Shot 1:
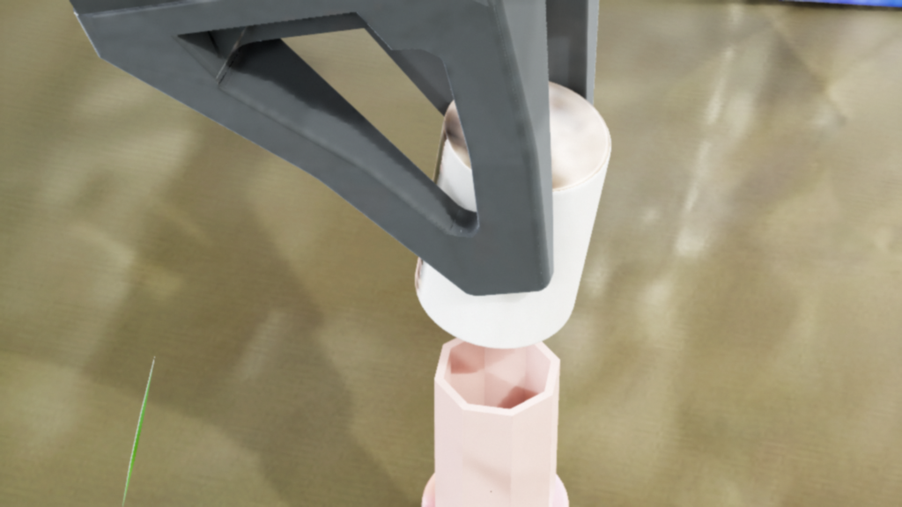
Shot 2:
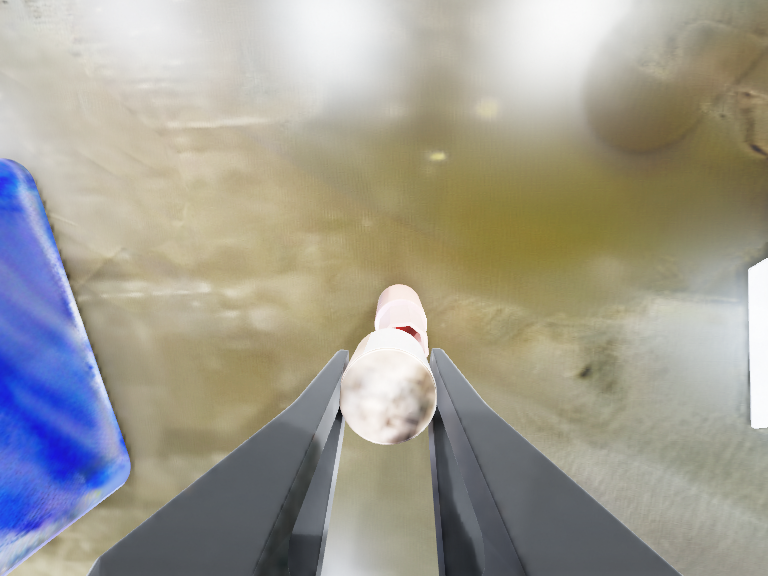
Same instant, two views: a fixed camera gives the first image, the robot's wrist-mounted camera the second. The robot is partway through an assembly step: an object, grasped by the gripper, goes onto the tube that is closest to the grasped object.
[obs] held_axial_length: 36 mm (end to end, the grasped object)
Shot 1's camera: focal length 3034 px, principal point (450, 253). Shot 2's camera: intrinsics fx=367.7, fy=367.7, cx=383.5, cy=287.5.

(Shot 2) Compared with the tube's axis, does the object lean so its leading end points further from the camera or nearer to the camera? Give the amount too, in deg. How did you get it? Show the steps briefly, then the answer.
Leading end at (389, 364)
30 mm back along its center line: (388, 390)
If it were straight, that would be at (389, 404)
The difference has a component of 13.9 px nearer to the camera
At about 3.39 px/mm, that's 13.9 / 3.39 = 4.1 mm
Its rear end leans asin(4.1 / 30) = 8° that way, so its leading end points further from the camera
Answer: Further, 8 degrees
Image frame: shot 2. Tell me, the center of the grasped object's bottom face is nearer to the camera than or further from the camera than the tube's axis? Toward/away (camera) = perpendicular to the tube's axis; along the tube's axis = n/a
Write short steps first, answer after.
Shot 2: leading end at (389, 364), tube at (403, 347)
Shot 1: leading end at (494, 290), tube at (497, 369)
Let g be the gap along the axis, d the offset away from shot 2's camera, and s the offset to the right in shot 2
s ≈ -5.4 mm
In shot 2 it looks 5.5 mm out along the axis: 0.32 g + 0.94 d + 0.05 s = 5.5
In shot 1 it looks 12.7 mm out along the axis: 0.69 g + 0.15 d - 0.71 s = 12.7
Solving: g = 12.4 mm, d = 1.9 mm
Answer: Further
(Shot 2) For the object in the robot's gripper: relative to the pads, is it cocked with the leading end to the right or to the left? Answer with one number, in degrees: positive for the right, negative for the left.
1
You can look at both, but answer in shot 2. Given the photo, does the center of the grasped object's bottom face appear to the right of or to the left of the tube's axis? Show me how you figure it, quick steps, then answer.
Leading end at (389, 364), tube at (403, 347)
Gap along the axis ≈ 12.5 mm
Pushed straight on, it lands at (389, 352)
Its miss has a component of 13.8 px to the left
Scale that way ≈ 2.57 px/mm
Offset = 13.8 / 2.57 = 5.4 mm
Answer: Left
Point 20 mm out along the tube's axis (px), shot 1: (498, 282)
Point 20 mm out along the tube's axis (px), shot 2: (405, 366)
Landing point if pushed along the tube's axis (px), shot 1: (493, 344)
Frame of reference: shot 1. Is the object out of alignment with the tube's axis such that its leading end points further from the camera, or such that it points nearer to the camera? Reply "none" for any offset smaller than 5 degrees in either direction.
none
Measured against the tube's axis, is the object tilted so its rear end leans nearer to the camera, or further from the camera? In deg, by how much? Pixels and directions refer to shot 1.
Nearer, 1 degree
